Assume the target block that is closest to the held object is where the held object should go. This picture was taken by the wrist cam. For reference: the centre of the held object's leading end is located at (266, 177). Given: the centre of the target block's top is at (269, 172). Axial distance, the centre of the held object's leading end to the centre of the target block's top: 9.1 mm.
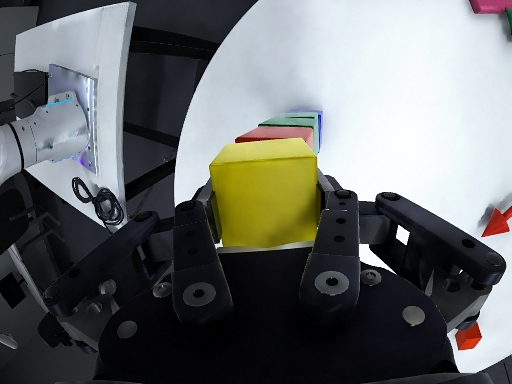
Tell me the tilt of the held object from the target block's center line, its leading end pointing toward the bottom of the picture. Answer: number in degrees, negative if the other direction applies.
+3

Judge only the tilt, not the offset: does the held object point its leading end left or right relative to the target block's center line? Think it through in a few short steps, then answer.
Leading end at (266, 177)
50 mm back along its center line: (268, 211)
If it were straight, that would be at (238, 213)
The difference has a component of 29.2 px right
At about 2.0 px/mm, that's 29.2 / 2.0 = 14.6 mm
Its tail end leans asin(14.6 / 50) = 17° that way, so its leading end points left
Final answer: Left

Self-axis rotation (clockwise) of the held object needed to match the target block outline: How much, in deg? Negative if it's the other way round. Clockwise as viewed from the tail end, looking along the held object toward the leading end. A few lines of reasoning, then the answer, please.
Across its leading end, its midline runs from (229, 180) to (304, 174)
Matched to the target block, that would run from (229, 178) to (304, 176)
So it's rolled about 3° counterclockwise
Final answer: +3

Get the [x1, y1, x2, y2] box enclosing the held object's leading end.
[224, 137, 305, 213]

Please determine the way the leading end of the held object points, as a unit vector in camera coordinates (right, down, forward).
[0.03, -0.38, 0.92]

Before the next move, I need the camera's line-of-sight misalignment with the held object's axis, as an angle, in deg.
19

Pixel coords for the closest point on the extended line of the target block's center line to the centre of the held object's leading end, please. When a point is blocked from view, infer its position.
(265, 177)

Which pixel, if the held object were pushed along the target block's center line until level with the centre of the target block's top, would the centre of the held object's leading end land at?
(270, 172)
